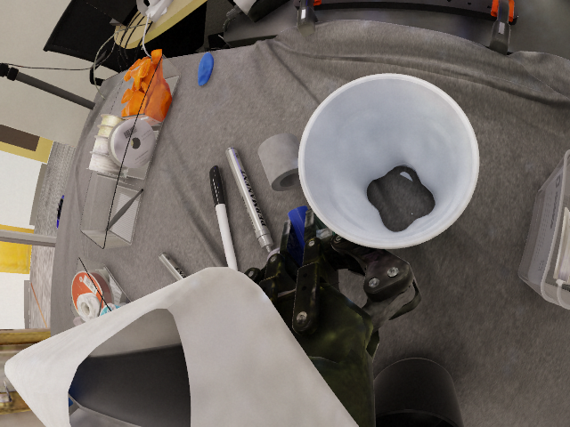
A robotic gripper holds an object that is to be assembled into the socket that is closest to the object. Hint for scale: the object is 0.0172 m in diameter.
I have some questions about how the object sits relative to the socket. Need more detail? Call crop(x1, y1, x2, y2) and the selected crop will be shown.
crop(240, 150, 340, 250)
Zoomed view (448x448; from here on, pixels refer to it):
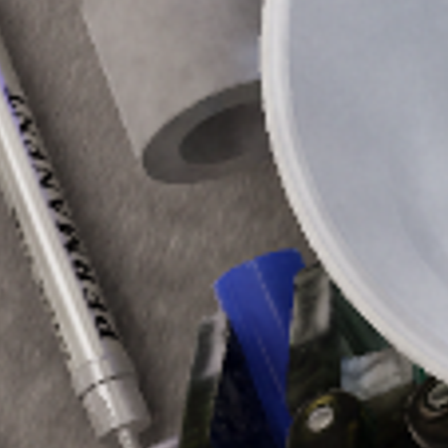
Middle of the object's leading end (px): [255, 267]
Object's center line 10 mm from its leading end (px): [276, 319]
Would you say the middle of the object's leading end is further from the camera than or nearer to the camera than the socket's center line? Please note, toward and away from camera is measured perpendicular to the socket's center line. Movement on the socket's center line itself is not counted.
Nearer
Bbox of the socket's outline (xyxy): [179, 100, 286, 164]
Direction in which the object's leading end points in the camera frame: [-0.36, -0.91, 0.22]
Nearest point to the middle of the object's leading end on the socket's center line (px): [287, 263]
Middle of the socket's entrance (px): [233, 133]
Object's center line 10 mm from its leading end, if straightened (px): [276, 318]
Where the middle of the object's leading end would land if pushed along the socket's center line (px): [201, 135]
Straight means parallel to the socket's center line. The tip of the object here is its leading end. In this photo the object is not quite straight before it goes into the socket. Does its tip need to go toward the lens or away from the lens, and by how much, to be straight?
Away from the lens, 6°
